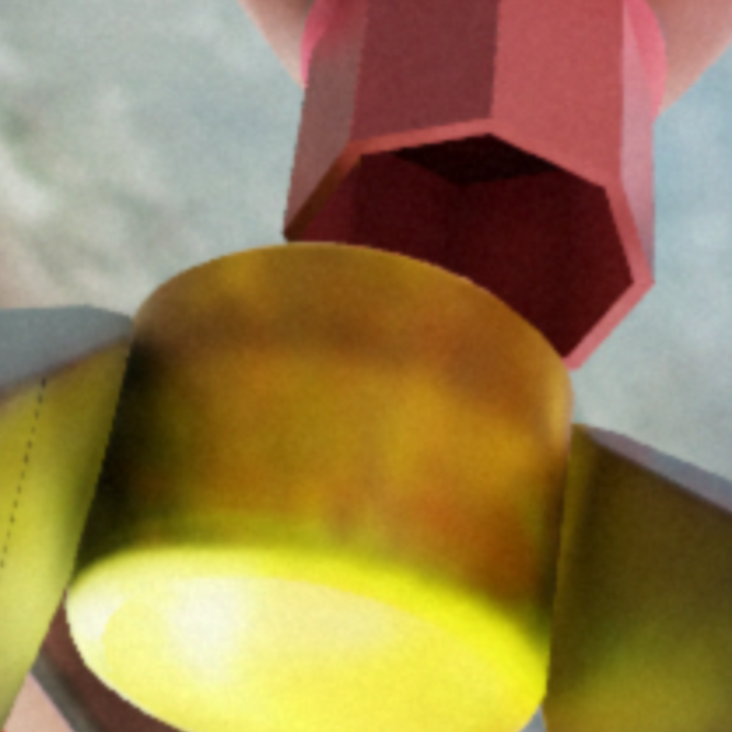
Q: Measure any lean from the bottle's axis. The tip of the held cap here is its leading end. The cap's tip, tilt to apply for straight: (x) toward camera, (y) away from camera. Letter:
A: y
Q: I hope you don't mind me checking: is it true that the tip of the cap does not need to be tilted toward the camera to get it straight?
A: Yes
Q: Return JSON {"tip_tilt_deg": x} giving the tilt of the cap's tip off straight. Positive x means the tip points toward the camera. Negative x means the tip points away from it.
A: {"tip_tilt_deg": 12.2}
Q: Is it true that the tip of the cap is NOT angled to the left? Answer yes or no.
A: yes
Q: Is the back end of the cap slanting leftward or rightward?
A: It slants leftward.
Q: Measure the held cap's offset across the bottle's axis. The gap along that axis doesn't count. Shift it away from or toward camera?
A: Toward
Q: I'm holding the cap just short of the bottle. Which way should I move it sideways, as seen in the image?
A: Right.
